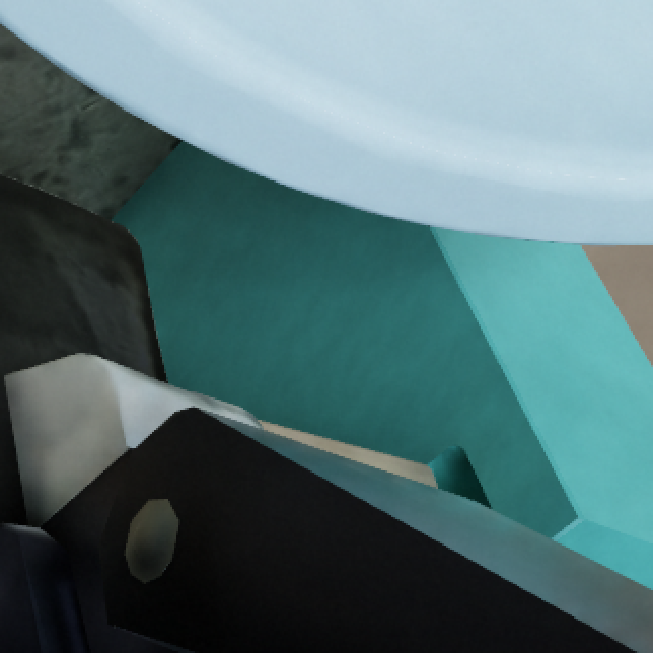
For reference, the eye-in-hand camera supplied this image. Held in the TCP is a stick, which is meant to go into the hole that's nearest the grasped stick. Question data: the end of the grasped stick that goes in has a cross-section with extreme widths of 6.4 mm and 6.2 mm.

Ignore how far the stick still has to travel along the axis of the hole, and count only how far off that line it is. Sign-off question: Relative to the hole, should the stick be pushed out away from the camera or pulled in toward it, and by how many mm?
In toward the camera, 2 mm
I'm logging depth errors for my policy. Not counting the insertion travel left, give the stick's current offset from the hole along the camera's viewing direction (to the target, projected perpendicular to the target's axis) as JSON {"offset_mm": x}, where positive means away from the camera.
{"offset_mm": 2}
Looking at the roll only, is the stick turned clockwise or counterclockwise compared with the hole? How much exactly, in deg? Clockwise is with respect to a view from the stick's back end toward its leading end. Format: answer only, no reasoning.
clockwise, 6°
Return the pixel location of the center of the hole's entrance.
(441,506)
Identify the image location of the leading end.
(419,502)
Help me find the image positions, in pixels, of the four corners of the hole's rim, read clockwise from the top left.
(390,496), (458,438), (496,518), (424,575)
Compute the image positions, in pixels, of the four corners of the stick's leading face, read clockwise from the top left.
(390,492), (431,461), (449,512), (407,542)
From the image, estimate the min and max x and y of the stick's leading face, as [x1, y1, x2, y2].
[390, 461, 449, 542]
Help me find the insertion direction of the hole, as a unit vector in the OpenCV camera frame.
[0.74, 0.24, 0.63]
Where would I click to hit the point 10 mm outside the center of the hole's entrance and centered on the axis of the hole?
(379,485)
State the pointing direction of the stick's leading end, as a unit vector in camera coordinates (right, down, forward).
[0.76, 0.19, 0.62]
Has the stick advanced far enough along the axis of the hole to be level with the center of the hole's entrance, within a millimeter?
yes
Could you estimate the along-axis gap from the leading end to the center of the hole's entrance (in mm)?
1 mm
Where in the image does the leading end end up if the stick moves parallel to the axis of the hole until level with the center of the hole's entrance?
(424,503)
